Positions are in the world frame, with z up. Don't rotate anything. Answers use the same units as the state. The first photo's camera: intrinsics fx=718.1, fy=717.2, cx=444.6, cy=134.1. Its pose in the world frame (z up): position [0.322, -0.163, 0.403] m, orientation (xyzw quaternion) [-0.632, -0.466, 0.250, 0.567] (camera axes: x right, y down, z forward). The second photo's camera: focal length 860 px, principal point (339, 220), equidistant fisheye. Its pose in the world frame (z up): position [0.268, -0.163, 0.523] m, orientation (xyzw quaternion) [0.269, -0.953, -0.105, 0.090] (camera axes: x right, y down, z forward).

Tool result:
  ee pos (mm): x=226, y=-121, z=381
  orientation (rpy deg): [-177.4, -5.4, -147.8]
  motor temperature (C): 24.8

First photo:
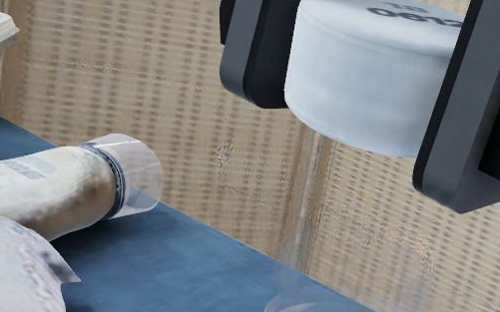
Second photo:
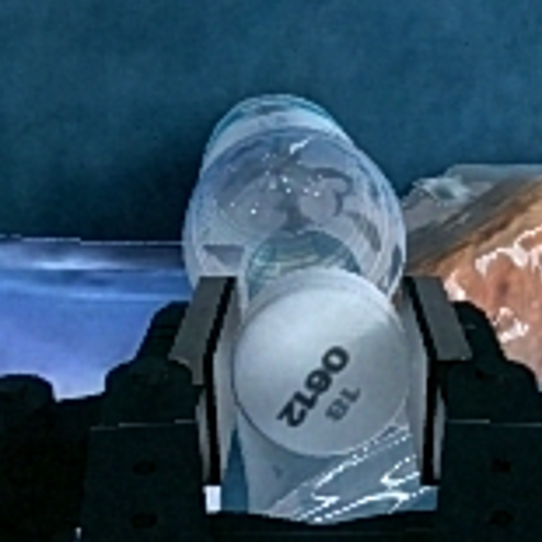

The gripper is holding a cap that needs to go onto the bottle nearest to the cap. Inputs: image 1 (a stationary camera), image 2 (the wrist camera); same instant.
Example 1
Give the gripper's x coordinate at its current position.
226
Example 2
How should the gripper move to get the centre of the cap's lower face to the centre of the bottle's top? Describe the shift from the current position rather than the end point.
x=0, y=0, z=-23
